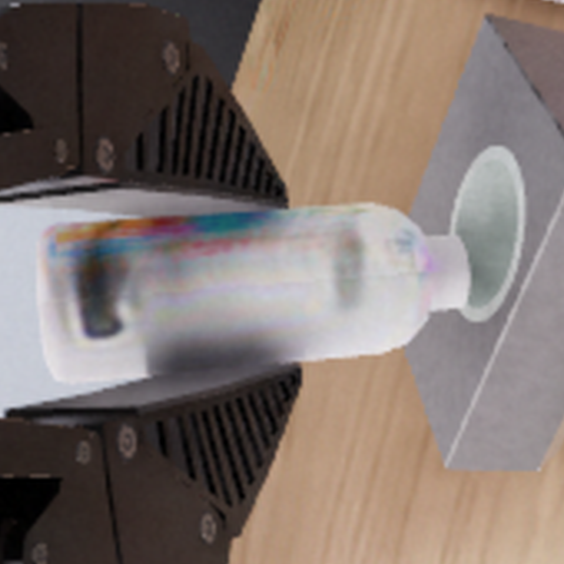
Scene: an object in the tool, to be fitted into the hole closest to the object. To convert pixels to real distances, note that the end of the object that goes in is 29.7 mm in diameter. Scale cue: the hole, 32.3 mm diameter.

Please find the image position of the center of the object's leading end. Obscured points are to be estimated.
(457, 271)

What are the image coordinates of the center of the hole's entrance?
(483, 233)

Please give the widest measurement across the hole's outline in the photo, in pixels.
149 px

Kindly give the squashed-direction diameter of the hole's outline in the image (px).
62 px

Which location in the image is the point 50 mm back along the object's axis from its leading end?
(223, 290)

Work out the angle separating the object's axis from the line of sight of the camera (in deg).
72 degrees

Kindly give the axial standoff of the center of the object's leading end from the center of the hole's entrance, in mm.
5.7 mm

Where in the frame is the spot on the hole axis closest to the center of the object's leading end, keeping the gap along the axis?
(459, 230)

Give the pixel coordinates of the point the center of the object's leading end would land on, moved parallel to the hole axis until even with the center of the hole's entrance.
(481, 274)

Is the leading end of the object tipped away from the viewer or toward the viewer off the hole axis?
Toward

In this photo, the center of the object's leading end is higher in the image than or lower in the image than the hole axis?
Lower

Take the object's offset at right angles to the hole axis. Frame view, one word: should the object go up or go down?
up

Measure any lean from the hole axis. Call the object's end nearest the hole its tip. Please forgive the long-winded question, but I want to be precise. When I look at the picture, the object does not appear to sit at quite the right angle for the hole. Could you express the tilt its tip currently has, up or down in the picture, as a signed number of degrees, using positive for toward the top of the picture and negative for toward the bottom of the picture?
+11°

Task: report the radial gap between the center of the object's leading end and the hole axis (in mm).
8.9 mm
